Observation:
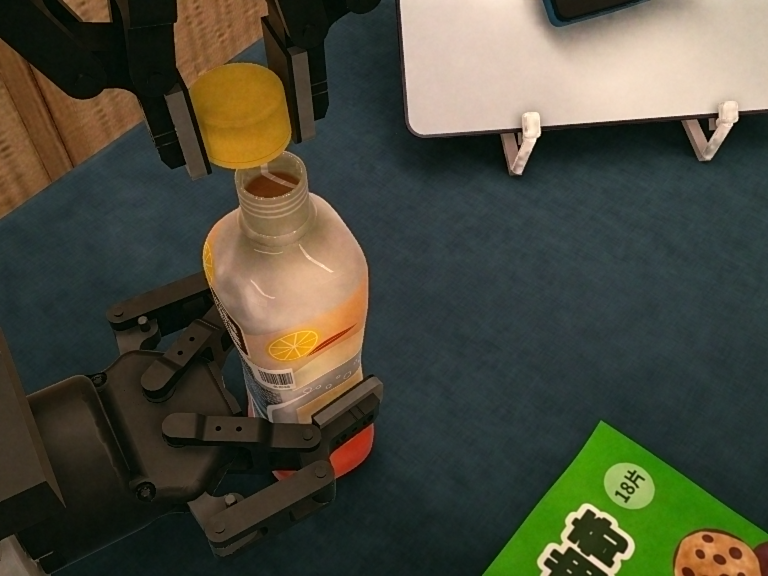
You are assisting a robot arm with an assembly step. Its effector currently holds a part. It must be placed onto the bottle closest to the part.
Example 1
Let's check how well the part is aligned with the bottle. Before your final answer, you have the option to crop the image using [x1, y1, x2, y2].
[150, 20, 380, 250]
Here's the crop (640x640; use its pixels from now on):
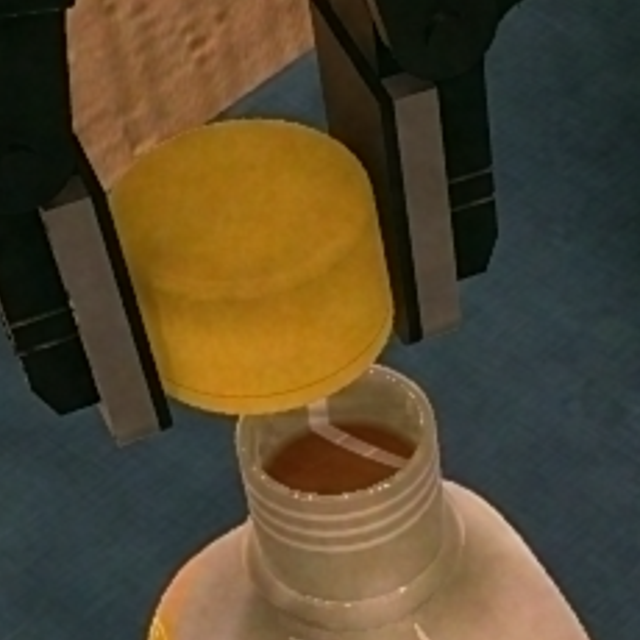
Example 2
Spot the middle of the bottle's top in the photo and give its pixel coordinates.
(335, 429)
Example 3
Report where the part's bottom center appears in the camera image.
(264, 323)
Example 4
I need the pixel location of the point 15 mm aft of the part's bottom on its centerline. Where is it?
(242, 224)
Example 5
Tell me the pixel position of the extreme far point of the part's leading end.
(251, 239)
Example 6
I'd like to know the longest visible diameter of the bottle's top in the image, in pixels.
201 px
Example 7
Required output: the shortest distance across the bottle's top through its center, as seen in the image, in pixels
144 px
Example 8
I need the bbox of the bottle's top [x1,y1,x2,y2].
[235, 358, 434, 503]
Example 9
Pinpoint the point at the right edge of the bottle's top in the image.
(434, 415)
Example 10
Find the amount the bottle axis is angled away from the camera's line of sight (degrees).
44 degrees
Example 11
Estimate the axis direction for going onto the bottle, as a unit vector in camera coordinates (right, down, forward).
[-0.01, 0.58, 0.81]
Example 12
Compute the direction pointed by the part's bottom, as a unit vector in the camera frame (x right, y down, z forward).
[0.03, 0.60, 0.80]
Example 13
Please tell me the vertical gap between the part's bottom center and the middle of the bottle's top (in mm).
25.2 mm
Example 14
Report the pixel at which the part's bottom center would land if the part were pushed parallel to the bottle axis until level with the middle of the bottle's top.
(290, 469)
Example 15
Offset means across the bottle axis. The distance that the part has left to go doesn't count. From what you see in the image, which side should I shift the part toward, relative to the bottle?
The right
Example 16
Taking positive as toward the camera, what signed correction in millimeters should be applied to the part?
-5.8 mm
